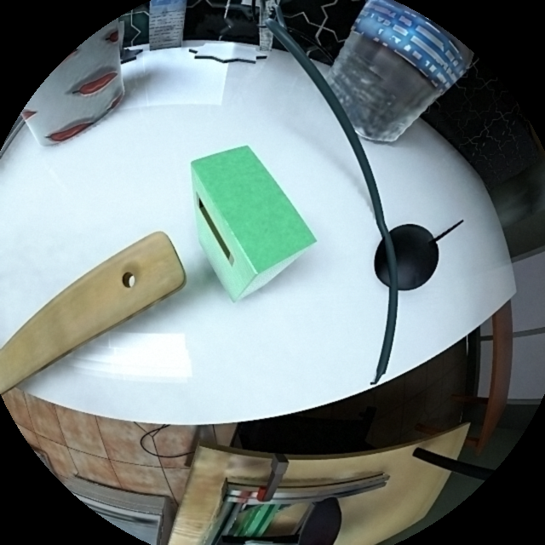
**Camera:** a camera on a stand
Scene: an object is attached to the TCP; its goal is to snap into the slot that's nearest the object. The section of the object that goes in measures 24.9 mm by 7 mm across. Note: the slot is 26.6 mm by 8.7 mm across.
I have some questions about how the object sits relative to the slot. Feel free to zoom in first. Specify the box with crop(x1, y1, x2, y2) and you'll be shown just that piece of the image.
crop(20, 140, 260, 380)
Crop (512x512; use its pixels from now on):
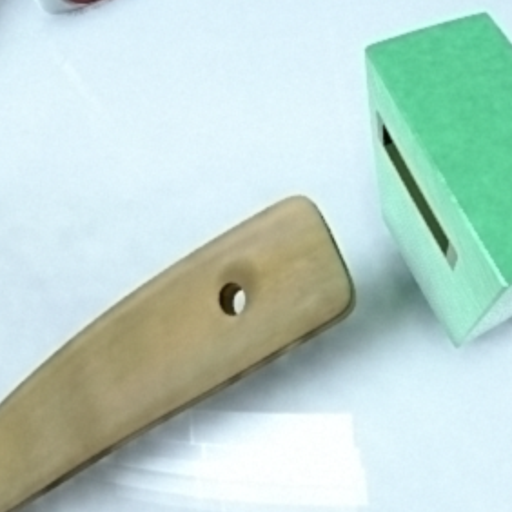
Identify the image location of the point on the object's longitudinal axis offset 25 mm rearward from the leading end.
x=225, y=307
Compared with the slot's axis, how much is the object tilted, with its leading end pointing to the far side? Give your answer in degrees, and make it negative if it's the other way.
-2
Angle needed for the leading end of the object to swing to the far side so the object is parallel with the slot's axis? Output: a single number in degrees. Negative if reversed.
2
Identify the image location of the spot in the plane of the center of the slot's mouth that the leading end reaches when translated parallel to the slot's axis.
x=414, y=206
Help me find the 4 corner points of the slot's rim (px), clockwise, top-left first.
x=382, y=121, x=449, y=241, x=445, y=257, x=383, y=146
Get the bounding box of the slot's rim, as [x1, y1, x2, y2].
[382, 121, 449, 257]
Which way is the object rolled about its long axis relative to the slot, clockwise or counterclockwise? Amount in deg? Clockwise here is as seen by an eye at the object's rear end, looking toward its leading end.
Clockwise, 4 degrees
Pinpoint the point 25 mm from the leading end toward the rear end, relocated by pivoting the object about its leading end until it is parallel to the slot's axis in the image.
x=224, y=308
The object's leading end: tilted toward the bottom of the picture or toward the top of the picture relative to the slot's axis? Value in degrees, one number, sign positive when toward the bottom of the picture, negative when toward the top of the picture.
0
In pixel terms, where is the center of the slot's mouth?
x=412, y=188
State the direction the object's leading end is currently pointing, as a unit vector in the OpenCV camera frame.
[0.82, -0.46, 0.33]
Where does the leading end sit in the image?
x=336, y=245
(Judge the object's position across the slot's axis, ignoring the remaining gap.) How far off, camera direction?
5 mm too far from the camera.
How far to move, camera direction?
5 mm toward the camera.
